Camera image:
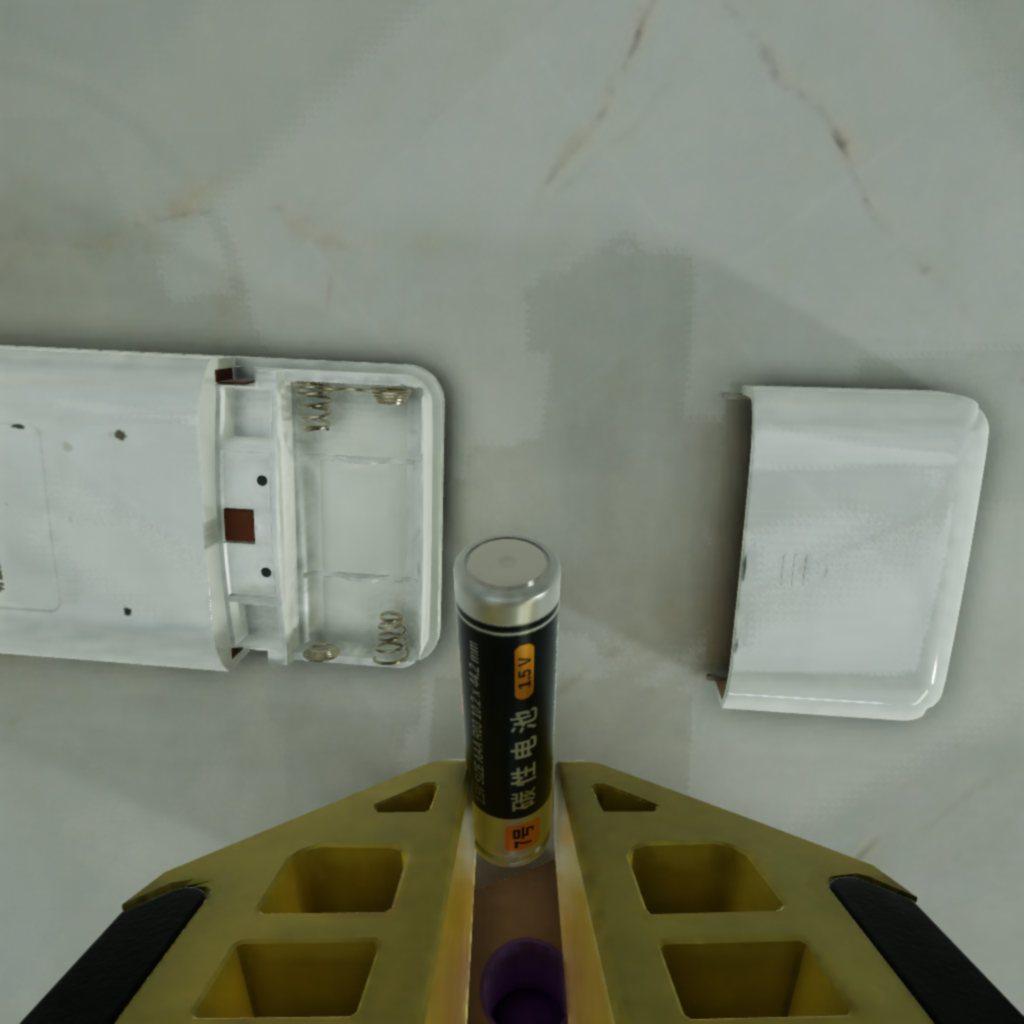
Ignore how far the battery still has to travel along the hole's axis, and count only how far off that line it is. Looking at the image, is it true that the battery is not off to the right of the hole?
Yes
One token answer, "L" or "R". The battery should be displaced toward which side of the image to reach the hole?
R
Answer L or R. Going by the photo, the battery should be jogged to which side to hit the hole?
R
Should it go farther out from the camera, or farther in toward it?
Farther in toward the camera, 7.6 mm.
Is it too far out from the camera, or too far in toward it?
Too far out from the camera, 7.6 mm.
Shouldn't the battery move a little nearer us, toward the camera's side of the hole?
Yes
